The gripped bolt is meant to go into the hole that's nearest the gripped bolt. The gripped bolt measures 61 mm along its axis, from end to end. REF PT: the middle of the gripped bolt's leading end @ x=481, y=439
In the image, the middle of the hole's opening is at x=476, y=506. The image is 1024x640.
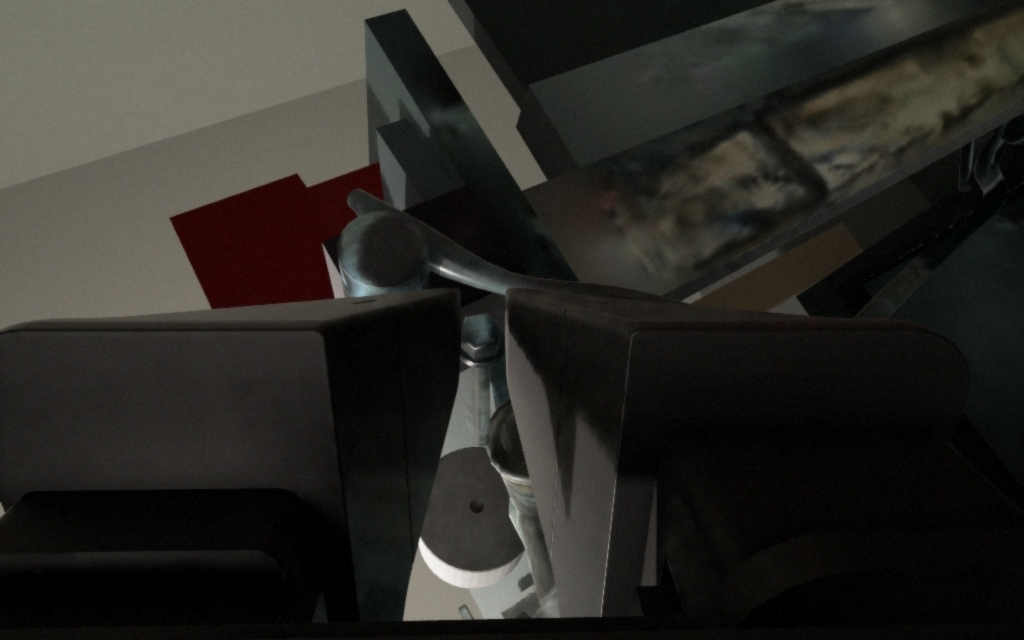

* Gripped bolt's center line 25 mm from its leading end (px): x=481, y=403
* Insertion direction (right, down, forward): [-0.09, 0.51, 0.85]
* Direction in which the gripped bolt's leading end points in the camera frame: [-0.04, 0.52, 0.86]
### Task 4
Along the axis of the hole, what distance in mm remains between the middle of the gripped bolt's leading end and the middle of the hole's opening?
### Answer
Hard to tell when looking along the axis: about 63 to 89 mm. A look from the side would settle it.
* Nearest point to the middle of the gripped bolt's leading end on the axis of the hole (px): x=487, y=438
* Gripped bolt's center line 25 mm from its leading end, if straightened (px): x=486, y=403
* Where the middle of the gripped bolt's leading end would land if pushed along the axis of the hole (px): x=472, y=506
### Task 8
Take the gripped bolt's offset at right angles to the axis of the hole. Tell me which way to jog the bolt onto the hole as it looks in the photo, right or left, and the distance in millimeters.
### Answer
Right, 2 millimeters
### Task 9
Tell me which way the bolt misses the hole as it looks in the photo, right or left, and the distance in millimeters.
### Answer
Left, 2 millimeters
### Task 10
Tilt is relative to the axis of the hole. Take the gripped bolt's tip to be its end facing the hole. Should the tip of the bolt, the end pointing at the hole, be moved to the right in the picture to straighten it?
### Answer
No
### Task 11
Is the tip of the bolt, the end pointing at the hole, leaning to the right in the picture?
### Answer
Yes
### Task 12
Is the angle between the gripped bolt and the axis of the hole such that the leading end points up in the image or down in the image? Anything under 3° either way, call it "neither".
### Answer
neither
